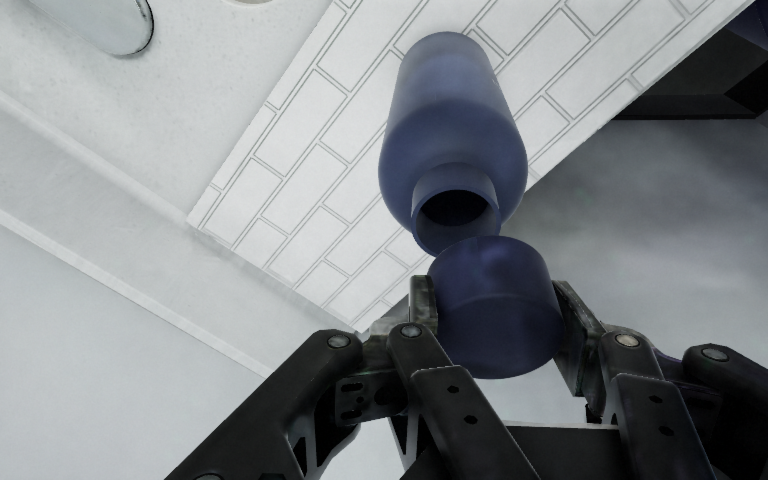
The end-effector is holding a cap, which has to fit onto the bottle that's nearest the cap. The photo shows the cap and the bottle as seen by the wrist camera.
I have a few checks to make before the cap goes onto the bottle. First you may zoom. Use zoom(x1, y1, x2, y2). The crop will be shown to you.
zoom(340, 130, 600, 390)
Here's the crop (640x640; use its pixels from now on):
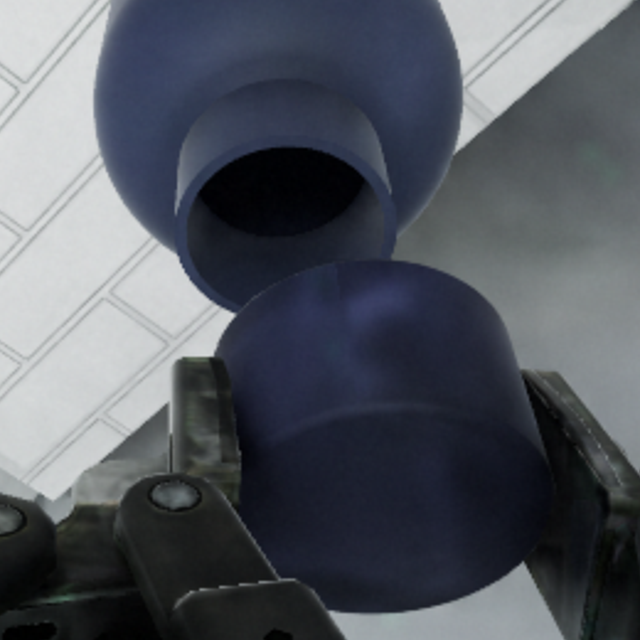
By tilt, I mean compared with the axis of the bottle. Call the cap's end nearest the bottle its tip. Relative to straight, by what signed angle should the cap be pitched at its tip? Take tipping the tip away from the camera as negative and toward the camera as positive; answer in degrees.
-7°
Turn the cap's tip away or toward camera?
away
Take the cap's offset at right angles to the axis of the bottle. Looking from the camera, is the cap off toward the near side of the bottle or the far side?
Far side
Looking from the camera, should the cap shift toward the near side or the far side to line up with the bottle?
Near side
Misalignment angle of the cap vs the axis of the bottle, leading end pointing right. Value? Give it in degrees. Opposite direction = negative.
-1
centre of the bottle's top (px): (284, 234)
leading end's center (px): (358, 368)
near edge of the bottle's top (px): (271, 135)
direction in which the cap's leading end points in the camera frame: [0.04, -0.65, 0.76]
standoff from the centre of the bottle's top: 31.2 mm
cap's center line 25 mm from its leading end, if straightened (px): (376, 490)
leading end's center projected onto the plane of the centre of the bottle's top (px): (340, 251)
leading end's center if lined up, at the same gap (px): (293, 348)
